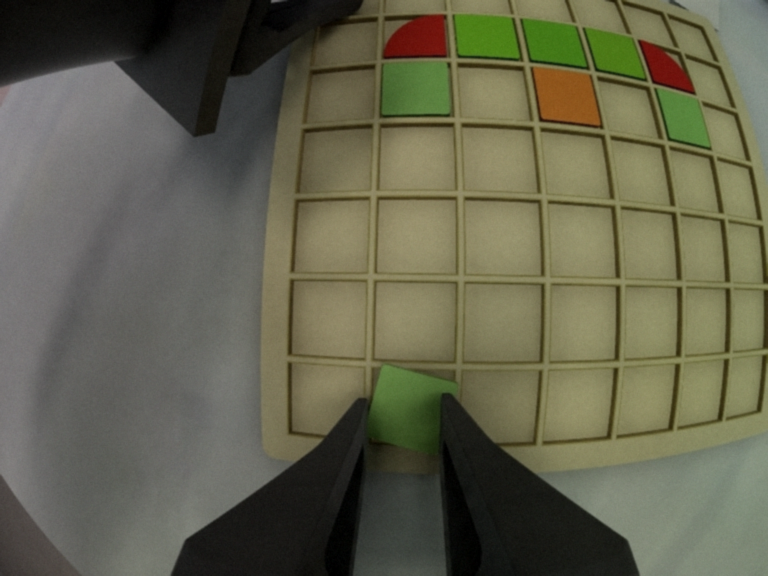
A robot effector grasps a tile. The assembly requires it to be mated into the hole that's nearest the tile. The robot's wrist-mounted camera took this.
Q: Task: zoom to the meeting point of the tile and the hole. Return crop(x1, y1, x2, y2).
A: crop(320, 330, 470, 480)
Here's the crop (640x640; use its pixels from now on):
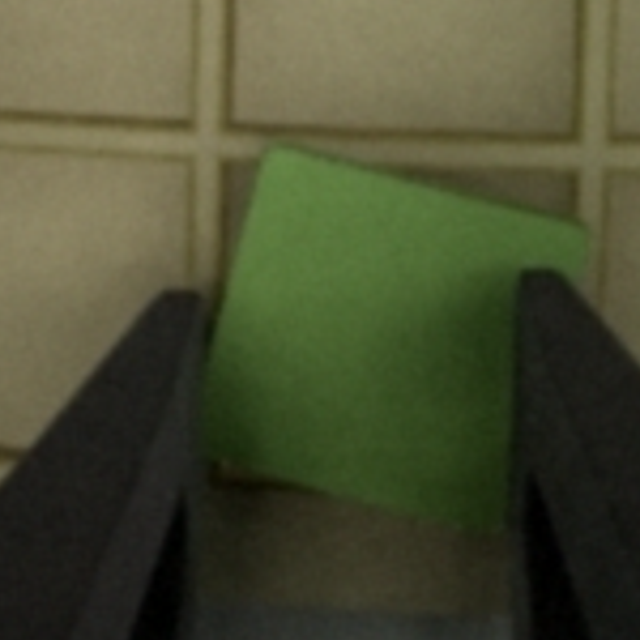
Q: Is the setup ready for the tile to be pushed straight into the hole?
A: No. Turn the tile 13° counterclockwise, as seen from its tail end. Then slide it straight in.
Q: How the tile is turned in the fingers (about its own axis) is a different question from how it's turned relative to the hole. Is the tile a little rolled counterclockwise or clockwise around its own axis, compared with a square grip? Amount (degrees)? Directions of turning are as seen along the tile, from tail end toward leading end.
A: clockwise, 14°
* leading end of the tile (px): (387, 334)
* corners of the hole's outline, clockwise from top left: (223, 162), (574, 174), (556, 496), (216, 480)
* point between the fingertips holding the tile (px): (356, 344)
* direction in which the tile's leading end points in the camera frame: [0.11, 0.09, 0.99]
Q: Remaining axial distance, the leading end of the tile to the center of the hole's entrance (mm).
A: Can't tell exactly when looking along the axis: roughly 0 to 7 mm. A side view would settle it.
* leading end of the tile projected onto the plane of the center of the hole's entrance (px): (388, 330)
